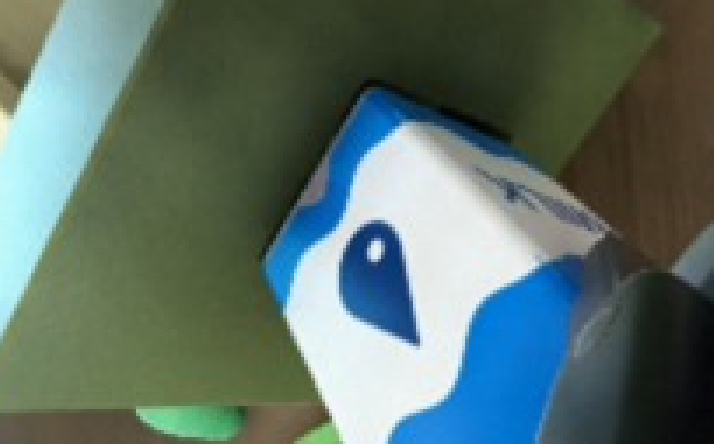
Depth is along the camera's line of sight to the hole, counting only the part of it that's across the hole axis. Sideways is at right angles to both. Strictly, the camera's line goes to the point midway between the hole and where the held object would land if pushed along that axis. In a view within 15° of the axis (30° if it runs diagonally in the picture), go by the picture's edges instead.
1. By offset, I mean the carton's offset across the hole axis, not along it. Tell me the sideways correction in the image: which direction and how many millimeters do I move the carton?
Right, 1.1 mm
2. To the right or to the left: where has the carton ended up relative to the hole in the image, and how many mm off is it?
To the left, 1.1 mm
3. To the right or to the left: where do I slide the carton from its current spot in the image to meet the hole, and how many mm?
To the right, 1.1 mm
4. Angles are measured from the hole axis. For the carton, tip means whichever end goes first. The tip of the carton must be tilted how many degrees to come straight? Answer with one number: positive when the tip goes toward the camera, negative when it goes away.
+5°
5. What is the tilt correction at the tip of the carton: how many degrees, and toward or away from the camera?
5° toward the camera
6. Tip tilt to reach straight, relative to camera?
5° toward the camera.
